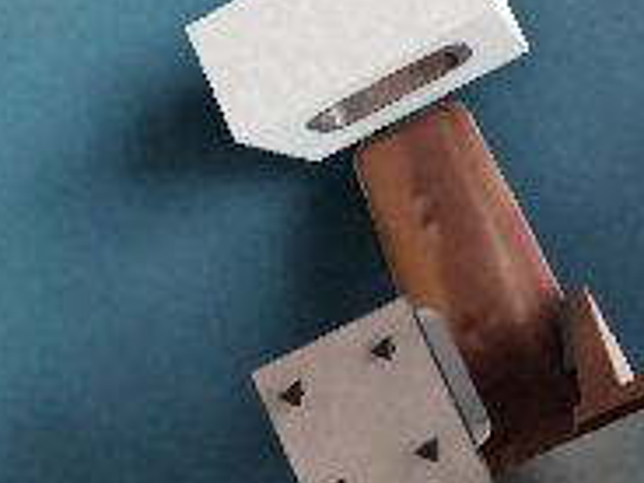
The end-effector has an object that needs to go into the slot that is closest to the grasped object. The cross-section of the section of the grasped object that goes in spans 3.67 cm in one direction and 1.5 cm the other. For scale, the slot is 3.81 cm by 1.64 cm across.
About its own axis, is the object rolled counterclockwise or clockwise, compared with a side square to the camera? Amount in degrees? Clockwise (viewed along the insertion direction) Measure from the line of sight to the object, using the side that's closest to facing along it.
counterclockwise, 13°

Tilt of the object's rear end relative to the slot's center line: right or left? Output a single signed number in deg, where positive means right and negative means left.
-2

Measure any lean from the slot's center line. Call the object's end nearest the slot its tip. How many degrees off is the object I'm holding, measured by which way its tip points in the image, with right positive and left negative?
2°

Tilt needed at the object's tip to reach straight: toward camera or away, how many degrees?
Toward, 12°

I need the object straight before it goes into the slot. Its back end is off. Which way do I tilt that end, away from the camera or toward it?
Away from the camera.

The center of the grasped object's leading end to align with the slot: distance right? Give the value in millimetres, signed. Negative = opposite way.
0

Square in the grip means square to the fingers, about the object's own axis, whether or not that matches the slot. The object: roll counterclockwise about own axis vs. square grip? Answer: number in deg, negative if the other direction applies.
-2

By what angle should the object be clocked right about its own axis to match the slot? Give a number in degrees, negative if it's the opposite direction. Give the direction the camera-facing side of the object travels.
-2

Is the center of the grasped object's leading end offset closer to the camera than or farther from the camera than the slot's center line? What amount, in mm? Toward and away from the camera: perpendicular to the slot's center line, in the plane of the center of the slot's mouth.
Unclear from this view: somewhere between 21 mm farther and 32 mm farther. I'd look again from closer, or from another side.
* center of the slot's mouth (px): (390, 90)
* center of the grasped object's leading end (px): (407, 127)
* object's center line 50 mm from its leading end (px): (473, 282)
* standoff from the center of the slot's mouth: 3 mm
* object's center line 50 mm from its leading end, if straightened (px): (480, 286)
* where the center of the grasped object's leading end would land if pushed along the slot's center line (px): (403, 117)
